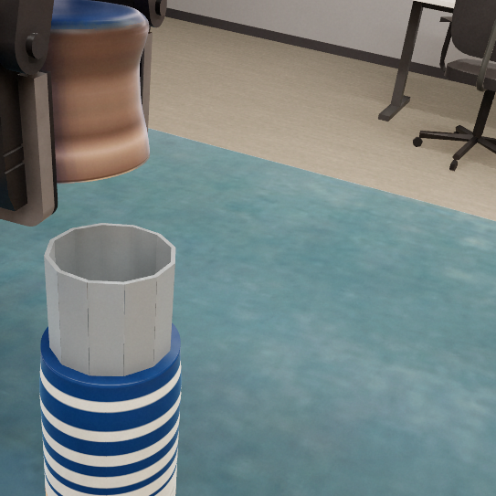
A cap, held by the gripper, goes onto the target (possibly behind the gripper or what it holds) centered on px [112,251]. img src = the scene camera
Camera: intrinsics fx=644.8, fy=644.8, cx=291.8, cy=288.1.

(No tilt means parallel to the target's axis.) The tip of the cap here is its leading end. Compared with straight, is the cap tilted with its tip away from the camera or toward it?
It's tilted with its tip toward the camera.
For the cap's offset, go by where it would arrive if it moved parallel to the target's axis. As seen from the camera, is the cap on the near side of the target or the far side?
near
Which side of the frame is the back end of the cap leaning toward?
Left
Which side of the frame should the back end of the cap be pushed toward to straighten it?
Right
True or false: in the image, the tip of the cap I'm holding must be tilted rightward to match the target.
False
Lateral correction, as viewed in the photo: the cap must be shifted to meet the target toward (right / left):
Right
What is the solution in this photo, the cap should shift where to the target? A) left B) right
B
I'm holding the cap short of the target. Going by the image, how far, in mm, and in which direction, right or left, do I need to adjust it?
13.0 mm, right
